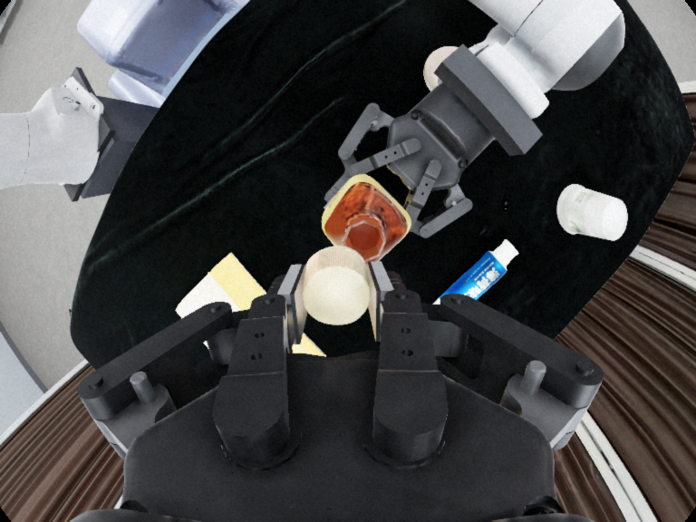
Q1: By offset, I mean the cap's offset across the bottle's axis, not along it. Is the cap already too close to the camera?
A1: No

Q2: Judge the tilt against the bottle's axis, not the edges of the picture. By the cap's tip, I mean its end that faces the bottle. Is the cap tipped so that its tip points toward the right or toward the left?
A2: Its tip points toward the left.

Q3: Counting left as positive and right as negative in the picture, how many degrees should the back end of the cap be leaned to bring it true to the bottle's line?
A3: 6°

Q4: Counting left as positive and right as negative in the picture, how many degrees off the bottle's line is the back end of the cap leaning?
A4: -6°

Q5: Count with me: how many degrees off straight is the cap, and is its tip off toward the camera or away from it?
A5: 4 degrees, toward the camera.

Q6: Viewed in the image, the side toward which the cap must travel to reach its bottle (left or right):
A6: Right

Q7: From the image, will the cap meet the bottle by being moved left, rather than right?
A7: No
